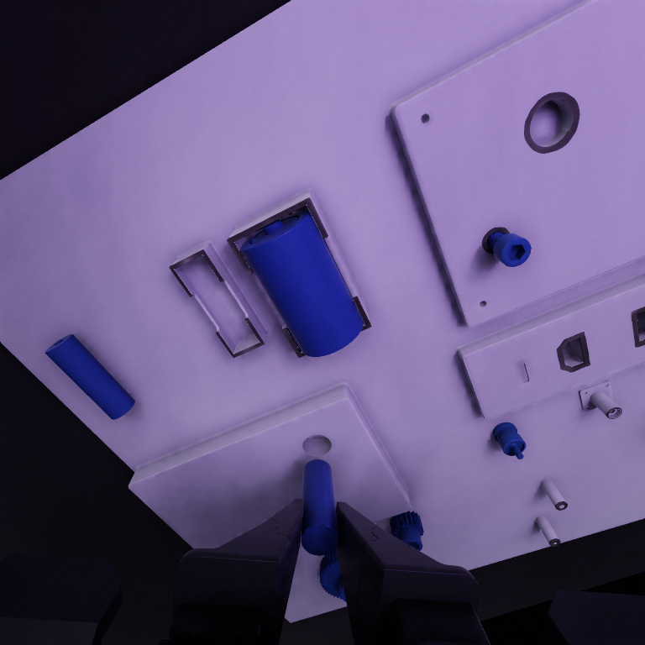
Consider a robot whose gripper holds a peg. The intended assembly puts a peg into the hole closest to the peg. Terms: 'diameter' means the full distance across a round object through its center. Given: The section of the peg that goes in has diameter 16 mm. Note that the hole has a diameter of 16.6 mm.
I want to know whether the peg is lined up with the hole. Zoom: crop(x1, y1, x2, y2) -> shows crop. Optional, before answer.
crop(210, 370, 450, 610)
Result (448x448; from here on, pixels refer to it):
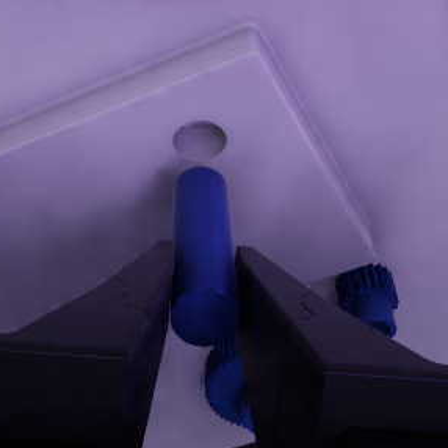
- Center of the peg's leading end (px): (200, 189)
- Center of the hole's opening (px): (199, 141)
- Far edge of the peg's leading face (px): (200, 213)
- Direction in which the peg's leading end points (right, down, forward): [-0.04, -0.21, 0.98]
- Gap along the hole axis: 16.1 mm
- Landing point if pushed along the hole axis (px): (199, 148)
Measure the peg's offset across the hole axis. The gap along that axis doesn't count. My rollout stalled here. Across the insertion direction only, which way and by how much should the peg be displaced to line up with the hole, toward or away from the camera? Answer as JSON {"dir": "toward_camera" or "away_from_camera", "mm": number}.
{"dir": "toward_camera", "mm": 2.8}
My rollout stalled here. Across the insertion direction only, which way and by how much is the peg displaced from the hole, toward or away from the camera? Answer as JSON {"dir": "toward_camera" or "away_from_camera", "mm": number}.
{"dir": "away_from_camera", "mm": 2.8}
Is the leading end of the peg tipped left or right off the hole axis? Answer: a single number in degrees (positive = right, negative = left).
-0.5
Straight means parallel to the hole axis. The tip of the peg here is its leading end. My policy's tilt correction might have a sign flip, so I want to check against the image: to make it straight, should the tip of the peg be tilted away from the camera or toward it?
The tip should be tilted toward the camera.
